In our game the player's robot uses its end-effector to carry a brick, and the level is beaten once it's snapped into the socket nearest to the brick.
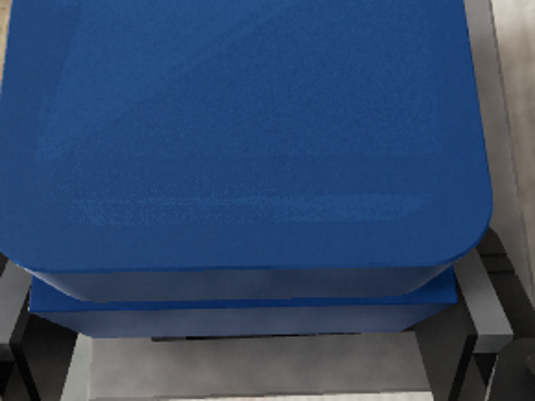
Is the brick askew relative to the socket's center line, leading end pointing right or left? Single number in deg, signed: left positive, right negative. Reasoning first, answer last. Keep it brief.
Leading end at (244, 188)
50 mm back along its center line: (239, 72)
If it were straight, that would be at (199, 94)
The difference has a component of 44.3 px right
At about 7.07 px/mm, that's 44.3 / 7.07 = 6.3 mm
Its tail end leans asin(6.3 / 50) = 7° that way, so its leading end points left
Final answer: +7

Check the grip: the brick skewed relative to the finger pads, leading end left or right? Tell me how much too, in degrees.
0 deg

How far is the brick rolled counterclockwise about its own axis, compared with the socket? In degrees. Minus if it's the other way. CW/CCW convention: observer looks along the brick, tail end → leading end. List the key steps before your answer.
Across its leading end, its midline runs from (100, 191) to (388, 185)
Matched to the socket, that would run from (100, 192) to (388, 184)
So it's rolled about 1° clockwise
Final answer: -1

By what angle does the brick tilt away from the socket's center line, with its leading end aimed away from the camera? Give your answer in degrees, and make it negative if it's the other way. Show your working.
If it were straight, the brick would be seen about 17° from end-on
It's seen about 19° from end-on
Its tail end leans 19 - 17 = 2° away from the camera, so its leading end points towards the camera
Final answer: -2
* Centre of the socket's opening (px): (291, 190)
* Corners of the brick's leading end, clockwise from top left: (108, 63), (377, 59), (402, 332), (91, 338)
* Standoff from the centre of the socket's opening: 5.6 mm
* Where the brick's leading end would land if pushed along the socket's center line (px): (248, 194)
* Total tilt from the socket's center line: 7 deg
